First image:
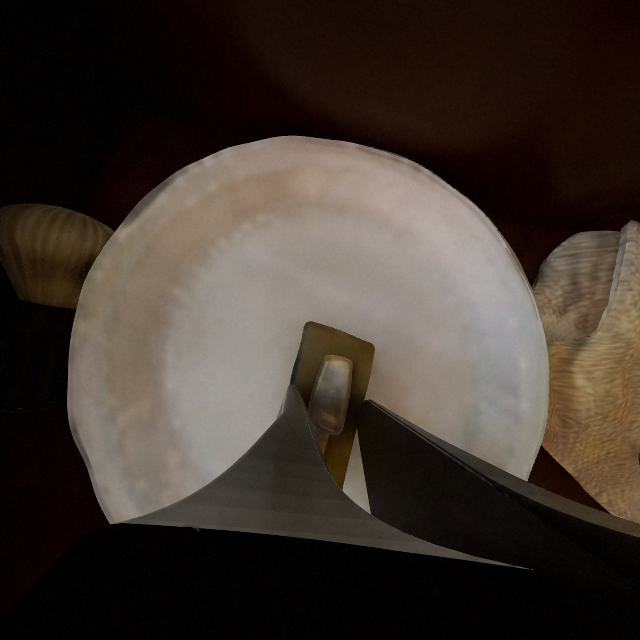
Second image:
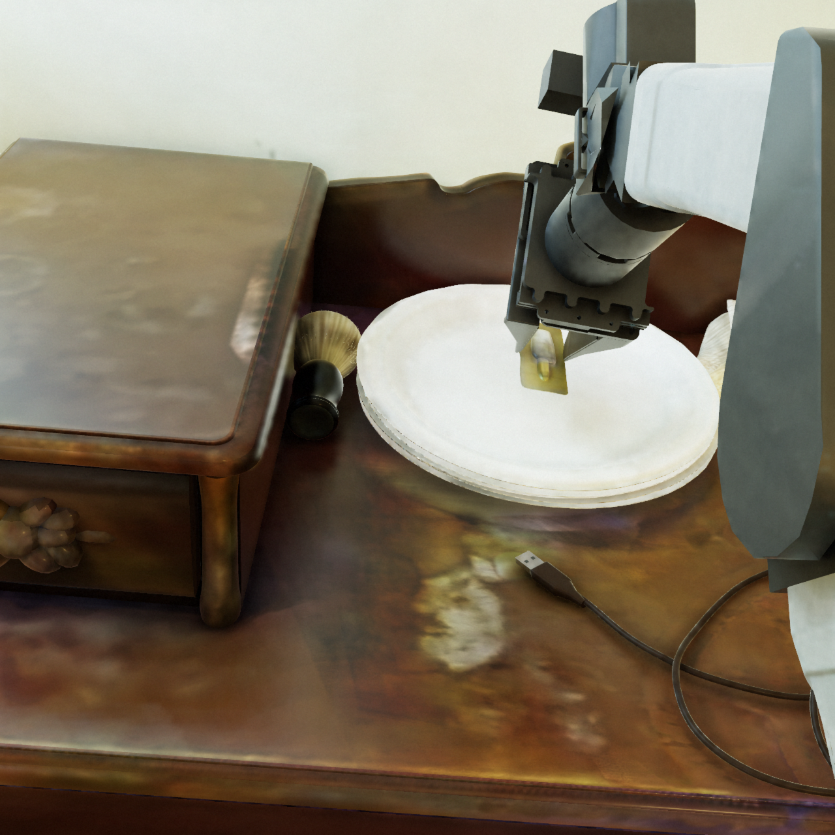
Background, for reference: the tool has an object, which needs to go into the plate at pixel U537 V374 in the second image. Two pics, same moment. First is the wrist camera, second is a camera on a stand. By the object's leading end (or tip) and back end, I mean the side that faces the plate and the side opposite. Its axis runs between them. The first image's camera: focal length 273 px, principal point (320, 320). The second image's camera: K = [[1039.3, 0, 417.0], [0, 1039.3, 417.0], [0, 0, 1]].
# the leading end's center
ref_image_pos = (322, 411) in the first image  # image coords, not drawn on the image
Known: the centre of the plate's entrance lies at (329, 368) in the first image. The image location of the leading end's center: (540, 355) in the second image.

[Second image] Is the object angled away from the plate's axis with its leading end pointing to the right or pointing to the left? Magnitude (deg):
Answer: left, 8 degrees
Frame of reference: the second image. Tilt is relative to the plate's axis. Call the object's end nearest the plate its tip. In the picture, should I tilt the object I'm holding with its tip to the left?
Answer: No
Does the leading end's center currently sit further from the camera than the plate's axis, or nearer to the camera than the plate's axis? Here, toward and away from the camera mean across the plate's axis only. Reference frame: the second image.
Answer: nearer
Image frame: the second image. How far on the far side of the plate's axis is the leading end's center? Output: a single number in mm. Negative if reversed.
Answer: -17.5
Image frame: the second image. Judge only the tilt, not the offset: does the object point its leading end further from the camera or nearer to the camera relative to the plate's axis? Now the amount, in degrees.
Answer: further, 7 degrees
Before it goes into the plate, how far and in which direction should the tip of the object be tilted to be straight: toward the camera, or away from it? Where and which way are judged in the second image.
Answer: 7° toward the camera
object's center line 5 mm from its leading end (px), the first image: (325, 416)
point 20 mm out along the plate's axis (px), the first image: (335, 371)
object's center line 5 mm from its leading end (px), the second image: (542, 350)
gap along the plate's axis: 26.0 mm
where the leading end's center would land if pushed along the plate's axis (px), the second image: (535, 387)
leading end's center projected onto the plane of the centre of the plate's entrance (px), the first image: (317, 400)
